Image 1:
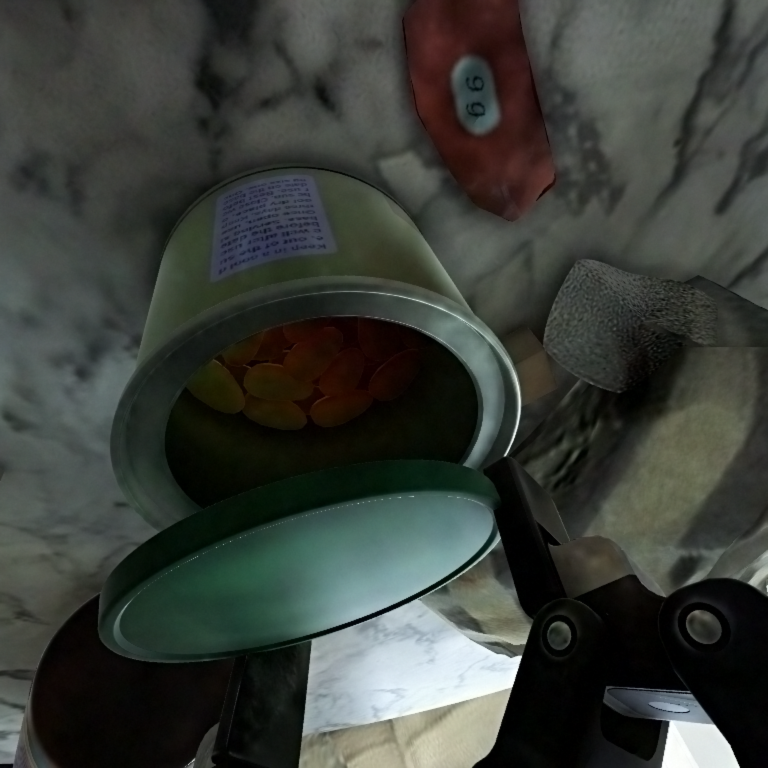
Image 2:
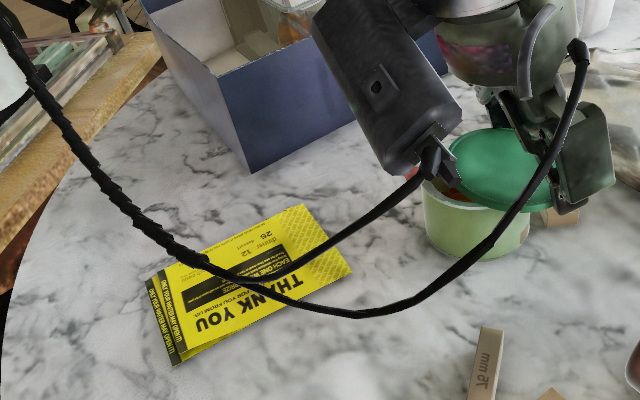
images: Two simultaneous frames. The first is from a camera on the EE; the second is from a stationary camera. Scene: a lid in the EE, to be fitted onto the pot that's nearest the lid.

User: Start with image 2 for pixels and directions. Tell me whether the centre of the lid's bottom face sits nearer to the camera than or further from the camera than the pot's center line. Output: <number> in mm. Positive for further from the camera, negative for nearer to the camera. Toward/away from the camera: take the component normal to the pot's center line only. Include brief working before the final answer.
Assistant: Image 2: leading end at (506, 170), pot at (475, 168)
Image 1: leading end at (320, 564), pot at (335, 460)
Let g be the gap along the axis, d the offset away from image 2's camera, and s the offset to the right in image 2
s ≈ 22.2 mm
In image 2 it looks -1.7 mm out along the axis: 0.76 g + 0.65 d - 0.02 s = -1.7
In image 1 it looks -8.3 mm across the axis (right is positive): 0.98 d + 0.2 s = -8.3
Solving: g = 9.5 mm, d = -13.0 mm
Answer: -13.0

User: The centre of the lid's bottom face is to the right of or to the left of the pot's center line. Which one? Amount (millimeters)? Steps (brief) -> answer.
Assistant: Leading end at (506, 170), pot at (475, 168)
Gap along the axis ≈ 9.5 mm
Pushed straight on, it lands at (505, 179)
Its miss has a component of 30.7 px to the right
Scale that way ≈ 1.38 px/mm
Offset = 30.7 / 1.38 = 22.2 mm
Answer: 22.2 mm right

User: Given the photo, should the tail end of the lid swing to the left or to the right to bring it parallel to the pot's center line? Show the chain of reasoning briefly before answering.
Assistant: Leading end at (506, 170)
10 mm back along its center line: (509, 159)
If it were straight, that would be at (506, 159)
The difference has a component of 2.6 px to the right
At about 1.48 px/mm, that's 2.6 / 1.48 = 1.8 mm
Its tail end leans asin(1.8 / 10) = 10° that way, so its leading end points to the left
Answer: left

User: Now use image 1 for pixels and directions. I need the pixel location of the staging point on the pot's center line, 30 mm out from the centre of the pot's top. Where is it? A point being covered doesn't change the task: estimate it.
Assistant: (362, 594)

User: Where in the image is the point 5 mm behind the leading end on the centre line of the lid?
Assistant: (324, 585)

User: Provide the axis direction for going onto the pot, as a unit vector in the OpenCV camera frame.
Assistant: [-0.23, -0.65, 0.73]

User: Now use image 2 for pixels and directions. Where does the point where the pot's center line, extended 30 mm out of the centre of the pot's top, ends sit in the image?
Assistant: (475, 137)

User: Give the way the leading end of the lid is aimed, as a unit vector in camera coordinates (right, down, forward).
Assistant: [0.02, 0.72, 0.69]

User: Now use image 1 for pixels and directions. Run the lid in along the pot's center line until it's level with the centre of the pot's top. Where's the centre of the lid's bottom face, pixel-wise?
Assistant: (315, 529)
